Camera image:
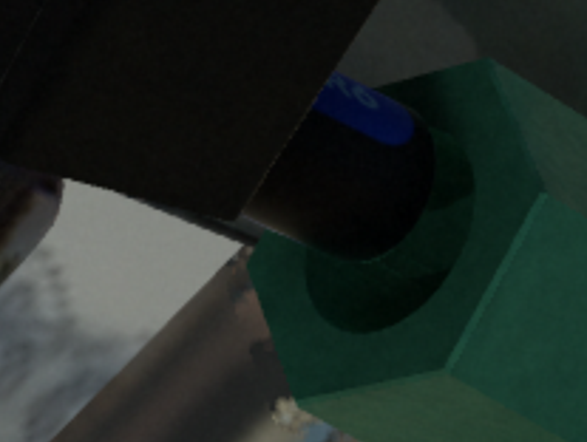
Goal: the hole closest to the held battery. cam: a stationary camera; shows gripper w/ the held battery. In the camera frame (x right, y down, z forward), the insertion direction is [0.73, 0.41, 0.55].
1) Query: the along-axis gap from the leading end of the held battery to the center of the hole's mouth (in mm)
2.5 mm

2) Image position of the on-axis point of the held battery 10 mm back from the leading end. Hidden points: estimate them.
(293, 145)

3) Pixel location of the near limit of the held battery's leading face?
(427, 215)

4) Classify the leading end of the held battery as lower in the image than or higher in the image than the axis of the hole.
higher

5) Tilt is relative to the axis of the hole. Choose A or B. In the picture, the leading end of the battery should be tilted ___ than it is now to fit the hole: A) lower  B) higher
A

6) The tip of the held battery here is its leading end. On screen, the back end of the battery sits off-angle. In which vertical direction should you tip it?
Up

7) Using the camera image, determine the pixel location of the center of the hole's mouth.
(388, 229)

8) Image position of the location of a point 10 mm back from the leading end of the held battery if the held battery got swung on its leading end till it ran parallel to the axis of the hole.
(297, 138)

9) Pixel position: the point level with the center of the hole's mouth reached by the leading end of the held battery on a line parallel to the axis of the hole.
(398, 198)

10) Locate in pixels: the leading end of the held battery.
(378, 186)

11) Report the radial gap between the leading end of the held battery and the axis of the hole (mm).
2.7 mm

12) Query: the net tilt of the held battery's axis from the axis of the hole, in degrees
4°
